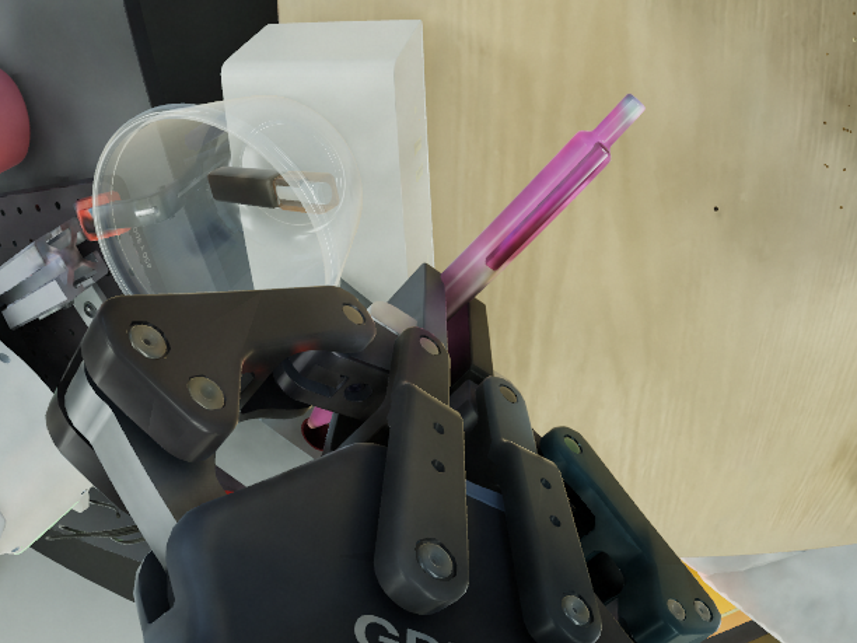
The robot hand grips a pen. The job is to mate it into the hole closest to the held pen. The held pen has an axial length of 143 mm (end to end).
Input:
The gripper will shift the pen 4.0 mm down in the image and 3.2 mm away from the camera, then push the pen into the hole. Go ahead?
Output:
No. Swing the pen's tail end 2 degrees down in the image and 5 degrees toward the camera, pivoting on its leading end. Then make that move, and guide it straight in.
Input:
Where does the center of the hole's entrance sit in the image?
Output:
(319, 434)
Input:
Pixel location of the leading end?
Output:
(310, 425)
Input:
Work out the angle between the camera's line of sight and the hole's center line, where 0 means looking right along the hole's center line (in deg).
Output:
41
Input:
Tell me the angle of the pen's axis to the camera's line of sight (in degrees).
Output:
45
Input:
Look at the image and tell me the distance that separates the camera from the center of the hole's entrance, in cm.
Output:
21.8 cm
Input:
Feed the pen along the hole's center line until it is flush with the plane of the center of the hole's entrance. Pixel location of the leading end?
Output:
(305, 429)
